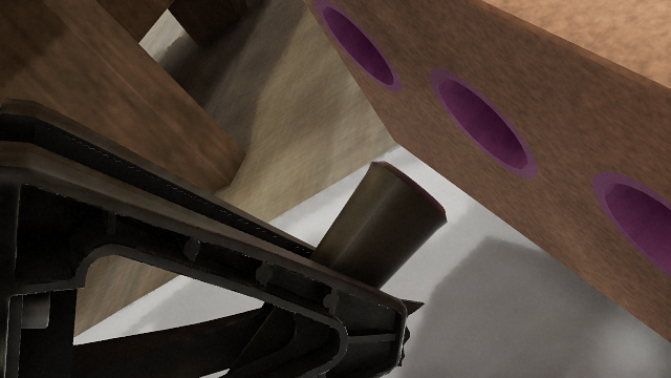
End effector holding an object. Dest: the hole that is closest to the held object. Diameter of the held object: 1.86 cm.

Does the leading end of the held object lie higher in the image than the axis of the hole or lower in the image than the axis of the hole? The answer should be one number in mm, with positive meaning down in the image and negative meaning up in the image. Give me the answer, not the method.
-1
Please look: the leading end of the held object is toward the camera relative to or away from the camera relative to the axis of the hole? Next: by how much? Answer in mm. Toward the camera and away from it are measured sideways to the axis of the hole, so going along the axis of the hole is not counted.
0 mm
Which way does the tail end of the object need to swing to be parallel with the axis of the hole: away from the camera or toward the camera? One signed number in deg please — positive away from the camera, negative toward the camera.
-4
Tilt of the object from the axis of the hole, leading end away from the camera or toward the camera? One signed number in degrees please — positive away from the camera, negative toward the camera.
-4
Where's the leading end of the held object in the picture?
(416, 183)
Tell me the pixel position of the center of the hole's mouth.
(481, 124)
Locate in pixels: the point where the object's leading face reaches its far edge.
(412, 186)
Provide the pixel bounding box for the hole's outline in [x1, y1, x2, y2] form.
[438, 78, 527, 169]
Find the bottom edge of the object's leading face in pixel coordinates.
(451, 212)
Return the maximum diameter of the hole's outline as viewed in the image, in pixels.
123 px
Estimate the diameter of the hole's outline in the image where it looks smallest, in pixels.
34 px
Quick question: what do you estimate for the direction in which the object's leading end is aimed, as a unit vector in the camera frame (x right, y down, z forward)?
[0.63, -0.77, 0.04]
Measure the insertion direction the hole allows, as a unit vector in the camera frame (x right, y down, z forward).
[0.72, -0.68, 0.09]
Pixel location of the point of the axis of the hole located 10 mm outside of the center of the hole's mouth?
(445, 159)
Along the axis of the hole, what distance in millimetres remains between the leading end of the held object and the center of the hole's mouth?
18 mm
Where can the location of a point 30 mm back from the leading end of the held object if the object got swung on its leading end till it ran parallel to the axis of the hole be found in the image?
(303, 291)
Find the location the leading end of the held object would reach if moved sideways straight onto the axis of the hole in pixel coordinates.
(417, 185)
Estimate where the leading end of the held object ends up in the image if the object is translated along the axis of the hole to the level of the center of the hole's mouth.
(480, 122)
